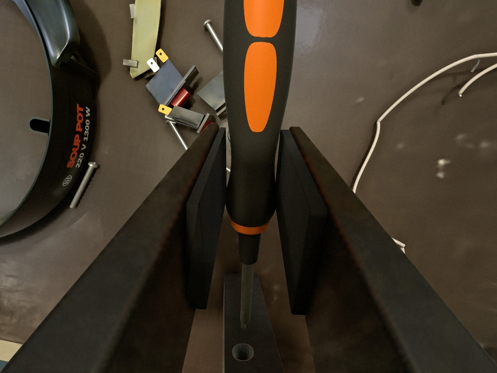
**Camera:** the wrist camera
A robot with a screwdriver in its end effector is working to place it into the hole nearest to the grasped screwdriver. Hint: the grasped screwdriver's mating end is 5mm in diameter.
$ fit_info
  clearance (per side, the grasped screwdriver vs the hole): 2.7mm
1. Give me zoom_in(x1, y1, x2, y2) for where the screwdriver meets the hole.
zoom_in(170, 250, 290, 370)
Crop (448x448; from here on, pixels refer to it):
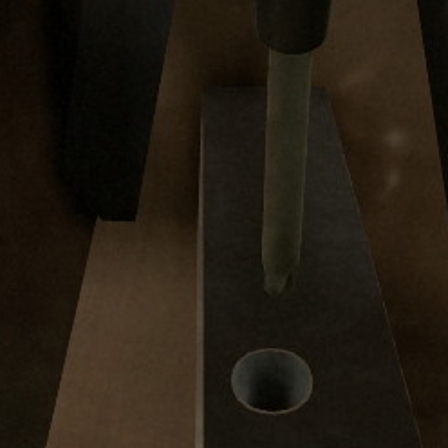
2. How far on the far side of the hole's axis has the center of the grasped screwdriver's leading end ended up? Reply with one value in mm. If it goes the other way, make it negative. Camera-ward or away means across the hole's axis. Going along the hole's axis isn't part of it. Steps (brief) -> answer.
Leading end at (278, 299), hole at (272, 379)
Gap along the axis ≈ 12.3 mm
Pushed straight in, it lands at (275, 380)
Its miss has a component of 0.9 px toward the camera
Scale that way ≈ 5.87 px/mm
Offset = 0.9 / 5.87 = 0.2 mm
Answer: -0.2
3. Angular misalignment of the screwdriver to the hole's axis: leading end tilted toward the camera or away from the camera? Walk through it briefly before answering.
If it were straight, the screwdriver would be seen about 52° from end-on
It's seen about 35° from end-on
Its back end leans 52 - 35 = 17° toward the camera, so its leading end points away from the camera
Answer: Away
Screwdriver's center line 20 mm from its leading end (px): (283, 194)
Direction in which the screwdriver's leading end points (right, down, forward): [-0.04, 0.91, 0.42]
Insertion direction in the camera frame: [-0.05, 0.99, 0.14]
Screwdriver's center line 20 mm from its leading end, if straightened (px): (285, 161)
